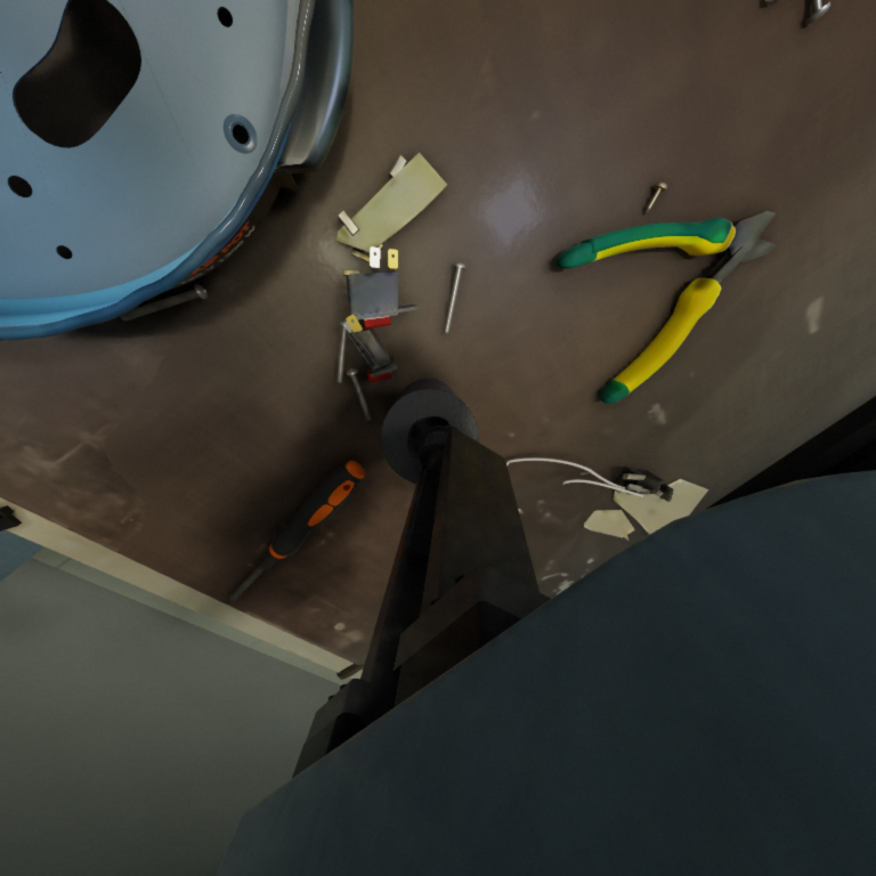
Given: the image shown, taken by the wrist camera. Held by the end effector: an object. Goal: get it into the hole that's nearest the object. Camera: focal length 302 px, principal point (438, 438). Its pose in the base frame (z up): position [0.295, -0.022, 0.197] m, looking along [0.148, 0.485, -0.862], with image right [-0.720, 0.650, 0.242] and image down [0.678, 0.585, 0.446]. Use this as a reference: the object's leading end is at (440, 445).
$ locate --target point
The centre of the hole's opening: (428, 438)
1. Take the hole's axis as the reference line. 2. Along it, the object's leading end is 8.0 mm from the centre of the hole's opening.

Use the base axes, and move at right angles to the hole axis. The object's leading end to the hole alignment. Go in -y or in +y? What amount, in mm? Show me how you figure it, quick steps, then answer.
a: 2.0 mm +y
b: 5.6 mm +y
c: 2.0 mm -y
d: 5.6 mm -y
Move right ≈ -6.8 mm, along [-0.72, 0.62, 0.31]
Move down in the image ≈ -2.2 mm, along [0.69, 0.64, 0.33]
y: -6.8 × 0.62 + -2.2 × 0.64 = -5.6 mm
Answer: d
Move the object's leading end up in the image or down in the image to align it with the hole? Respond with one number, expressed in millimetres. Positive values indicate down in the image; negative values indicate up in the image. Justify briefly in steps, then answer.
Leading end at (440, 445), hole at (428, 438)
Gap along the axis ≈ 8.0 mm
Pushed straight in, it lands at (442, 442)
Its miss has a component of 4.2 px down in the image
Scale that way ≈ 1.92 px/mm
Offset = 4.2 / 1.92 = 2.2 mm
Answer: -2.2
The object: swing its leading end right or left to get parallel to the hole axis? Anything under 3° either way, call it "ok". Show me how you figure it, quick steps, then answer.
Leading end at (440, 445)
20 mm back along its center line: (433, 464)
If it were straight, that would be at (437, 452)
The difference has a component of 3.8 px left
At about 2.34 px/mm, that's 3.8 / 2.34 = 1.6 mm
Its back end leans asin(1.6 / 20) = 5° that way, so its leading end points right
Answer: left
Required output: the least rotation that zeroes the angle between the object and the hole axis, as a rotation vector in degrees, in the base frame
[8, -13, -7]
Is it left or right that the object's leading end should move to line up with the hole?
left
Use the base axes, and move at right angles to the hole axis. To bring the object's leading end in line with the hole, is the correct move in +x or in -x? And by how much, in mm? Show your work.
Move right ≈ -6.8 mm, along [-0.72, 0.62, 0.31]
Move down in the image ≈ -2.2 mm, along [0.69, 0.64, 0.33]
x: -6.8 × -0.72 + -2.2 × 0.69 = 3.4 mm
Answer: +x, 3.4 mm
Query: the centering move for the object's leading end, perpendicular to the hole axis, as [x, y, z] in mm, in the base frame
[3.4, -5.6, -2.9]
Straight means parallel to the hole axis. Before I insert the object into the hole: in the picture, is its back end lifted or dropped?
Dropped
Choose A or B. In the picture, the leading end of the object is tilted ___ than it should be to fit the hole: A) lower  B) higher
B
